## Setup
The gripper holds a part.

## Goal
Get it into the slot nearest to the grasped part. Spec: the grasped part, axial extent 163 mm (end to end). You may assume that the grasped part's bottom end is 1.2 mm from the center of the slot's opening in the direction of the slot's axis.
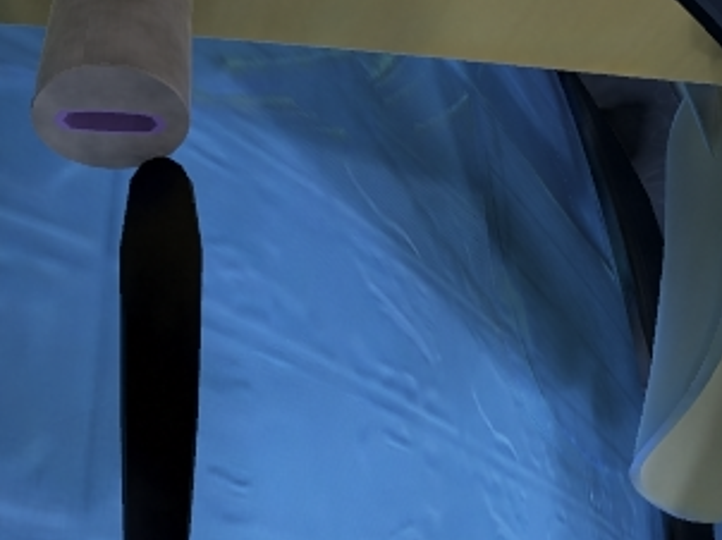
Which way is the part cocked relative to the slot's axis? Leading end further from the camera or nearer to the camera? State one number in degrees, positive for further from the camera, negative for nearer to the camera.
1
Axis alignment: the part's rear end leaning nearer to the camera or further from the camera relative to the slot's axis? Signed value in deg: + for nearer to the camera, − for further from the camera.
1
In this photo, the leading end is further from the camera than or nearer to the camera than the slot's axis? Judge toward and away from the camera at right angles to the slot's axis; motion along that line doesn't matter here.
further
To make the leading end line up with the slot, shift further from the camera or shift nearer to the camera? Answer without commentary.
nearer
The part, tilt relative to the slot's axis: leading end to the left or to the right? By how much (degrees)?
0°
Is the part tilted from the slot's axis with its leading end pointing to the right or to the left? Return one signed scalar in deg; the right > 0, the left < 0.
0
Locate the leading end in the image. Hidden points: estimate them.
(162, 160)
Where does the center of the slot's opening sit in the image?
(109, 121)
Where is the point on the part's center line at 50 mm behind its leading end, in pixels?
(151, 412)
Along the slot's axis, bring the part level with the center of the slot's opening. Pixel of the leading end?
(162, 156)
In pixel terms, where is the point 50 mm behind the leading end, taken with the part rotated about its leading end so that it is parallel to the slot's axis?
(148, 414)
